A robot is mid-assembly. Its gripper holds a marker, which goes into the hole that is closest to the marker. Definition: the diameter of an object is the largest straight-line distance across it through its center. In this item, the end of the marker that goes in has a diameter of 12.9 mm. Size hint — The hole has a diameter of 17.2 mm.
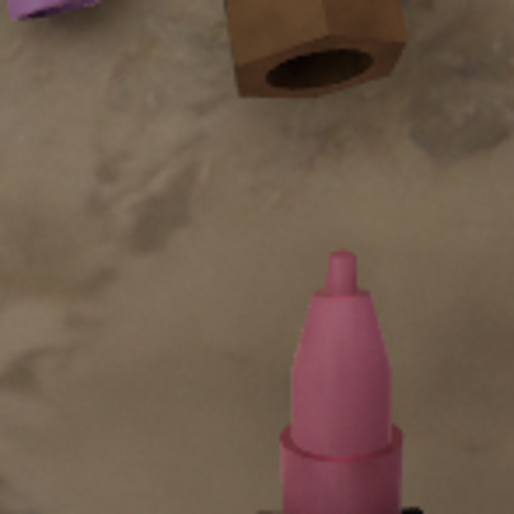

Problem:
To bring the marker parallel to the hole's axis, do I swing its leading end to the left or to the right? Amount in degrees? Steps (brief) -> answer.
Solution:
Leading end at (341, 248)
30 mm back along its center line: (341, 430)
If it were straight, that would be at (377, 441)
The difference has a component of 34.3 px to the left
At about 6.38 px/mm, that's 34.3 / 6.38 = 5.4 mm
Its back end leans asin(5.4 / 30) = 10° that way, so its leading end points to the right
So: left, 10°
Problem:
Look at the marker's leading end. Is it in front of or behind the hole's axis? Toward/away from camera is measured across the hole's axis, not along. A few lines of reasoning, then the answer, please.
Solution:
Leading end at (341, 248), hole at (319, 70)
Gap along the axis ≈ 27.8 mm
Pushed straight in, it lands at (310, 77)
Its miss has a component of 5.3 px away from the viewer
Scale that way ≈ 2.01 px/mm
Offset = 5.3 / 2.01 = 2.6 mm
So: behind
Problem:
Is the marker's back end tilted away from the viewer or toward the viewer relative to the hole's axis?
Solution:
away
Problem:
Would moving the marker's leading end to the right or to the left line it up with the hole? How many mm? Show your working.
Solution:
Leading end at (341, 248), hole at (319, 70)
Gap along the axis ≈ 27.8 mm
Pushed straight in, it lands at (310, 77)
Its miss has a component of 10.5 px to the left
Scale that way ≈ 6.33 px/mm
Offset = 10.5 / 6.33 = 1.7 mm
So: right, 1.7 mm
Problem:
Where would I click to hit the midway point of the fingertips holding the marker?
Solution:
(340, 502)
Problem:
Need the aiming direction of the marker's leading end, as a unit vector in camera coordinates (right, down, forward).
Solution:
[0.00, -0.99, -0.12]
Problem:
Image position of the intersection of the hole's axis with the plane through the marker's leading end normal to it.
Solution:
(352, 244)
